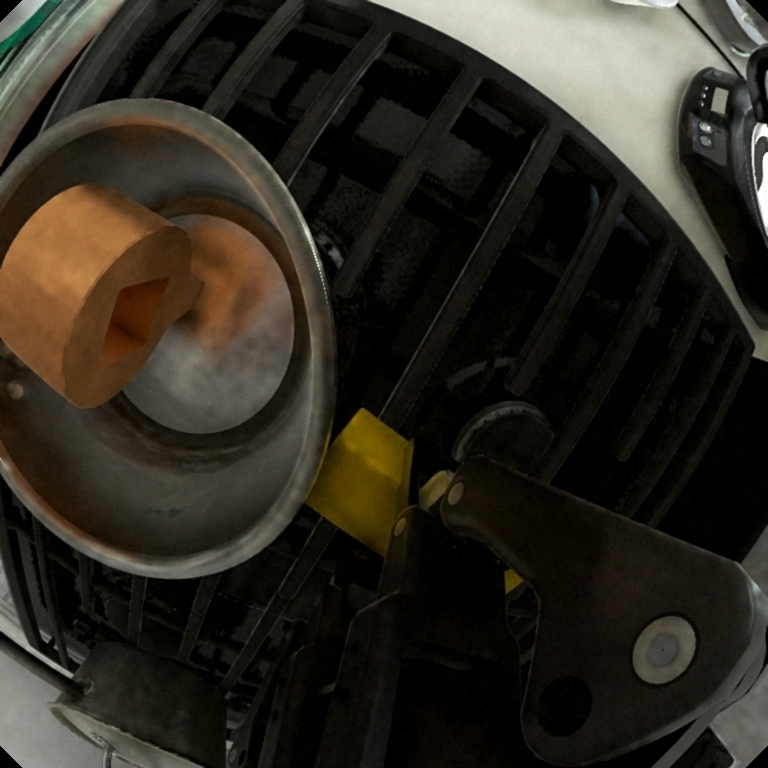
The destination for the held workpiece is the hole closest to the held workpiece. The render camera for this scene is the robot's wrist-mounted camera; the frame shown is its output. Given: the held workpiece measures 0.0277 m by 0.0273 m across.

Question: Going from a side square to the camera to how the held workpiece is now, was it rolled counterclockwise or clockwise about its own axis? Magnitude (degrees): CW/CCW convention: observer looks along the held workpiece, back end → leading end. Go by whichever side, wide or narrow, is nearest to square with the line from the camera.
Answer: Counterclockwise, 32°

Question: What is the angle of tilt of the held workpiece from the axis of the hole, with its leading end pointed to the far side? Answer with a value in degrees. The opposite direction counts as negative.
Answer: 12

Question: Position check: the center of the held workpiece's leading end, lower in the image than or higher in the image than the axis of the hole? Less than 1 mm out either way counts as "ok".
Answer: Lower

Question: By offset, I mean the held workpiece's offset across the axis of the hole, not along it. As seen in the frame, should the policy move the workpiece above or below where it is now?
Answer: Above

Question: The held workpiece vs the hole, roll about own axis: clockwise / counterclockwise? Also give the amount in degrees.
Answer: Counterclockwise, 2°

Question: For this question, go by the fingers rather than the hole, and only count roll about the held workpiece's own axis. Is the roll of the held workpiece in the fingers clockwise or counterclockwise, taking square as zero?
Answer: Clockwise

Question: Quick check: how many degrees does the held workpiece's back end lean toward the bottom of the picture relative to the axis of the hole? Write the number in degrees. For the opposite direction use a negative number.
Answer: 8

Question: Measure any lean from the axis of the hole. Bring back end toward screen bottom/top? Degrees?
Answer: Toward screen top, 8°

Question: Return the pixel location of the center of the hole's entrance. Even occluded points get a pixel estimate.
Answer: [133, 321]

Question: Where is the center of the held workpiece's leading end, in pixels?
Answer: [329, 449]

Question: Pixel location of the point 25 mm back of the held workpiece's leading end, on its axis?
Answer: [390, 493]

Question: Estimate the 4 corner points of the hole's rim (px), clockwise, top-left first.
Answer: [120, 288], [171, 275], [144, 345], [96, 373]

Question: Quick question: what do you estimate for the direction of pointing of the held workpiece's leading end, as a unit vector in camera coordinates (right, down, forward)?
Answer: [-0.80, -0.60, 0.00]

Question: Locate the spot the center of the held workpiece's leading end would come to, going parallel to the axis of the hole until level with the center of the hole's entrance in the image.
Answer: [130, 326]
